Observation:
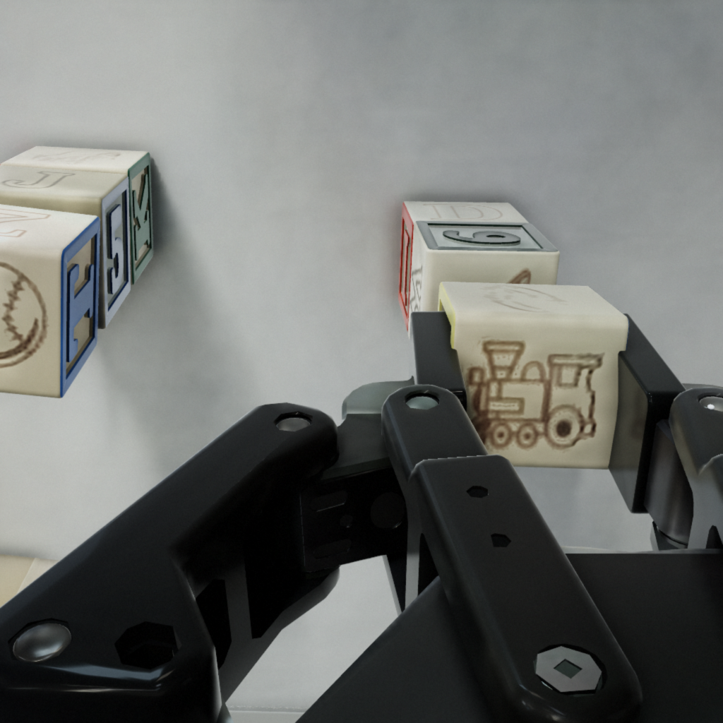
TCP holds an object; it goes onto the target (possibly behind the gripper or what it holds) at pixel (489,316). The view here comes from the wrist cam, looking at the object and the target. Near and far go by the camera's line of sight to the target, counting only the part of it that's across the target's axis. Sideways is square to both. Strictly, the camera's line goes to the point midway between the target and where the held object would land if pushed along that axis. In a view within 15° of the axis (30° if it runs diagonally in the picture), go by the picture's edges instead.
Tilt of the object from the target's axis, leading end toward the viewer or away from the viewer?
Away

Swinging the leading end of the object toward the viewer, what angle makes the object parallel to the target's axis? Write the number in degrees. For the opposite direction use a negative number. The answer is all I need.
6

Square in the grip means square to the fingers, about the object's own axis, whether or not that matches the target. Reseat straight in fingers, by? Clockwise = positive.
-2°

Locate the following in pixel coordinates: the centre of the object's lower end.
[508, 349]

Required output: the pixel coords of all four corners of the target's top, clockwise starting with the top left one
[427, 249], [562, 251], [546, 379], [419, 378]

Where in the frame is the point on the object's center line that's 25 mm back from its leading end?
[531, 388]

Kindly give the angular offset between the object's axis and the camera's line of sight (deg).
18°

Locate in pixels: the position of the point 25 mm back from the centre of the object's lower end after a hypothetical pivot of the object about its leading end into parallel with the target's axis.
[536, 400]

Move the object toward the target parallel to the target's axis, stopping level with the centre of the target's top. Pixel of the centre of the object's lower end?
[490, 317]
